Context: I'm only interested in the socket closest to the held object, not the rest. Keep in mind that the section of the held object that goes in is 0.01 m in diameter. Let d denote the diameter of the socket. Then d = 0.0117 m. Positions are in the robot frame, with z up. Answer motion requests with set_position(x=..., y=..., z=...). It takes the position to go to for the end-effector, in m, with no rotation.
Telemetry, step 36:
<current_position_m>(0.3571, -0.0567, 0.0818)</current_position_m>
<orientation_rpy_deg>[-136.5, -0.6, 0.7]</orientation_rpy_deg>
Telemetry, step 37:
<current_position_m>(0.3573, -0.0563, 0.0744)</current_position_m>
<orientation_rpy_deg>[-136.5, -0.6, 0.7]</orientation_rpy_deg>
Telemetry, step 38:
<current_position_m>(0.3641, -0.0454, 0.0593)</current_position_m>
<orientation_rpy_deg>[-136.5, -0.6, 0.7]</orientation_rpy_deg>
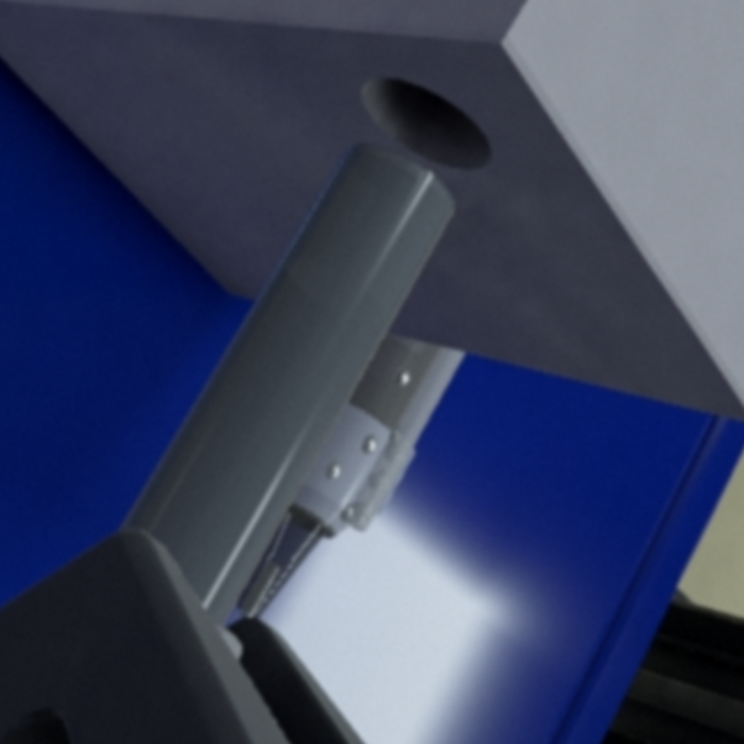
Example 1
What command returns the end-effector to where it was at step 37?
set_position(x=0.3573, y=-0.0563, z=0.0744)
